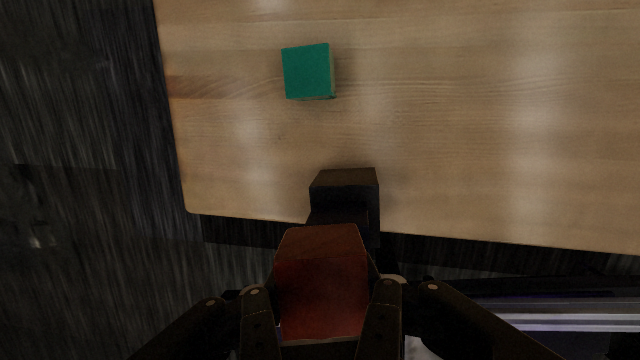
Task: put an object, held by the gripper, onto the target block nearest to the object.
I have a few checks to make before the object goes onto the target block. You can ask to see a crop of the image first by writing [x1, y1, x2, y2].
[250, 160, 400, 310]
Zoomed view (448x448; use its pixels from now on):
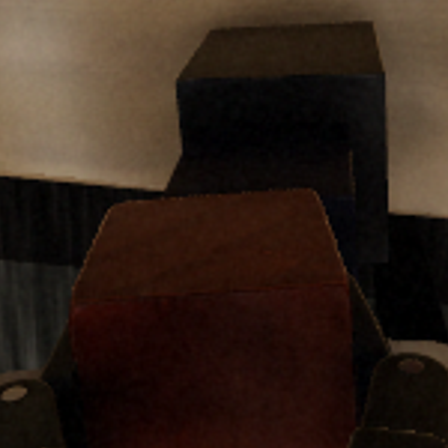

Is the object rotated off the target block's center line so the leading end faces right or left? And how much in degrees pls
Left, 7 degrees

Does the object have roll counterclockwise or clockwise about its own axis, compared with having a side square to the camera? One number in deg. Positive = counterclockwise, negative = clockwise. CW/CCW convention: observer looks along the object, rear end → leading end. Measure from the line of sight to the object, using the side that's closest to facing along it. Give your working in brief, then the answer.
Across its leading end, its midline runs from x=121, y=298 to x=322, y=283
Square to the camera, that would run from x=121, y=289 to x=322, y=292
So it's rolled about 5° counterclockwise
So: 5

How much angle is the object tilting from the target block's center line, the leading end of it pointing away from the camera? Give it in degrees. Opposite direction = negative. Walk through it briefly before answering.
Leading end at x=221, y=291
30 mm back along its center line: x=221, y=360
If it were straight, that would be at x=200, y=377
The difference has a component of 18.8 px toward the camera
At about 3.97 px/mm, that's 18.8 / 3.97 = 4.7 mm
Its rear end leans asin(4.7 / 30) = 9° that way, so its leading end points away from the camera
So: 9
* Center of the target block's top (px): x=260, y=283
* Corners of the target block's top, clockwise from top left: x=158, y=197, x=354, y=197, x=359, y=366, x=177, y=359
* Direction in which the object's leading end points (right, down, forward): [0.02, -0.15, 0.99]
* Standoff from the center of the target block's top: 9.1 mm
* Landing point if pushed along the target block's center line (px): x=226, y=270
